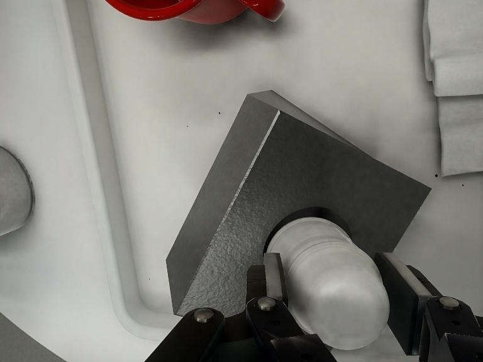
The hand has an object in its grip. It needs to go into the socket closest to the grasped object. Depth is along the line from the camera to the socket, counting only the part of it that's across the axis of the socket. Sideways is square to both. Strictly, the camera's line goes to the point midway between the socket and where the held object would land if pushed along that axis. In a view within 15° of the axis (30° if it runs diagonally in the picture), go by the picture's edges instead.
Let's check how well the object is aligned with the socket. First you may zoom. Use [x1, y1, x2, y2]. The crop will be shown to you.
[230, 112, 480, 362]
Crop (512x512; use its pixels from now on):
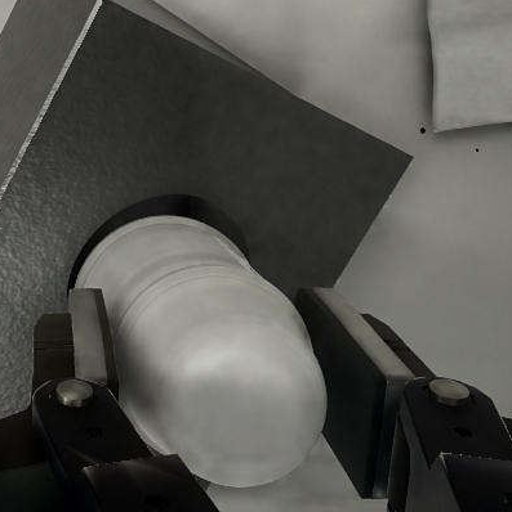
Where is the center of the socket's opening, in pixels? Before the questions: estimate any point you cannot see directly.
[160, 284]
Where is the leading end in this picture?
[165, 307]
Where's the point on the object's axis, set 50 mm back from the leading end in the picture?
[211, 367]
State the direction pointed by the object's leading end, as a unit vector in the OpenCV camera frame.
[0.01, -0.02, 1.00]
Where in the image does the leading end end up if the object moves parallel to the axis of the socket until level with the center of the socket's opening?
[150, 289]
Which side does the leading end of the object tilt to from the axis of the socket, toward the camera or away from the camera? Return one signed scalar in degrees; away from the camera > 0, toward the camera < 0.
24
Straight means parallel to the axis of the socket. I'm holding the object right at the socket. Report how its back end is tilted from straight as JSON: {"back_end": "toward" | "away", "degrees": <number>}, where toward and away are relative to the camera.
{"back_end": "toward", "degrees": 24}
